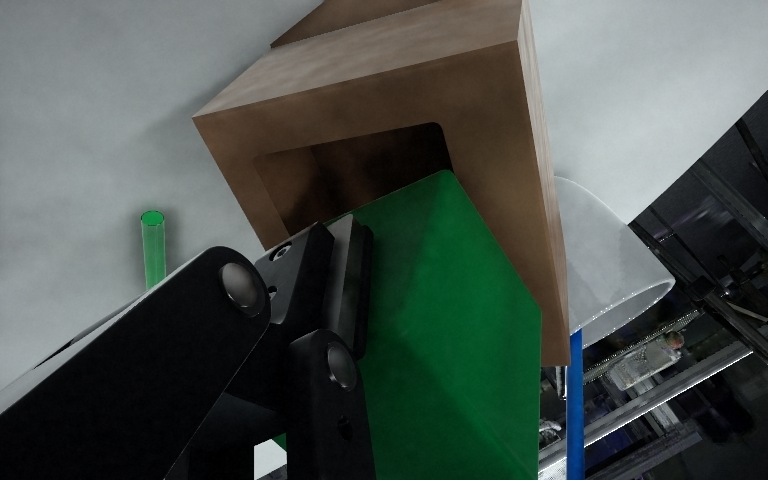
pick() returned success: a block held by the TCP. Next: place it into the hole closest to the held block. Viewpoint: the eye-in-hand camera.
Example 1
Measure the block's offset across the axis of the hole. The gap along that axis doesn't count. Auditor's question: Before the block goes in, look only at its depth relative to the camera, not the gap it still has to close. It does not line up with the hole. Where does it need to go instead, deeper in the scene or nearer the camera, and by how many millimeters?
Nearer the camera, 8 mm

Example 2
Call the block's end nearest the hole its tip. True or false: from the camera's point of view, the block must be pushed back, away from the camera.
False

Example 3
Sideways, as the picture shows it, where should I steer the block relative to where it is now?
Further left

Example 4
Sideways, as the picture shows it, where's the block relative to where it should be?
Too far right

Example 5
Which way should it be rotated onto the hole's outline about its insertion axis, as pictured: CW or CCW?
CW
